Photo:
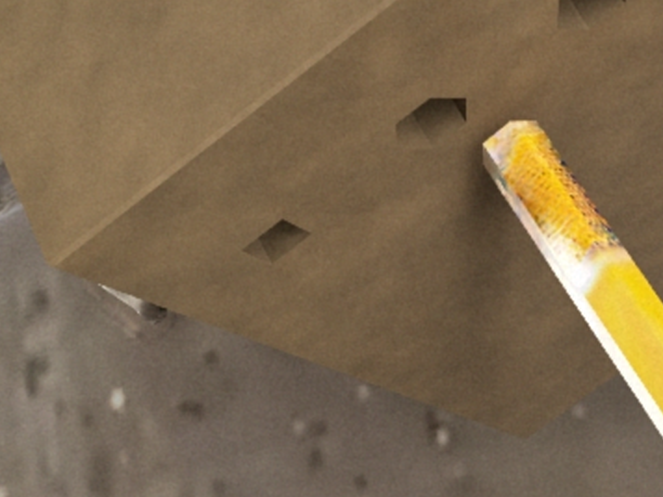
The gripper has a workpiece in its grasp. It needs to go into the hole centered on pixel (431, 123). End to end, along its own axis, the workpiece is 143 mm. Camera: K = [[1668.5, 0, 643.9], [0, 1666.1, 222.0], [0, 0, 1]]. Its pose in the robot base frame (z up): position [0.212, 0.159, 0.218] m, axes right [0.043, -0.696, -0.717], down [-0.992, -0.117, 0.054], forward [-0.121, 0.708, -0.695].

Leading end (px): (509,142)
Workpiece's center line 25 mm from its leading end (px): (617,302)
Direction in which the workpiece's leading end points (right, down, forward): [-0.51, -0.73, 0.44]
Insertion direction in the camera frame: [-0.48, -0.76, 0.43]
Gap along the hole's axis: 3 mm
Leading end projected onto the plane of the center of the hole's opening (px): (497,121)
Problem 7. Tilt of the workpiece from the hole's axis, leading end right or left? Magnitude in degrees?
Left, 2.6°
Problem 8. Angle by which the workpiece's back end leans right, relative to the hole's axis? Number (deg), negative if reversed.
2.6
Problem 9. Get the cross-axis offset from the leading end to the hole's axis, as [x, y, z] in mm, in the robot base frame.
[-0.2, 0.2, 9.5]
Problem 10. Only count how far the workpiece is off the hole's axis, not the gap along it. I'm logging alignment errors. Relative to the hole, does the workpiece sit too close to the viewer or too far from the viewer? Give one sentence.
It sits too far from the viewer.
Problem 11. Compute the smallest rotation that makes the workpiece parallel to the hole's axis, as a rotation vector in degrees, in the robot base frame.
[-1, 1, -2]
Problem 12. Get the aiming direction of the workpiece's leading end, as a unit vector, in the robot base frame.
[0.65, 0.76, 0.02]
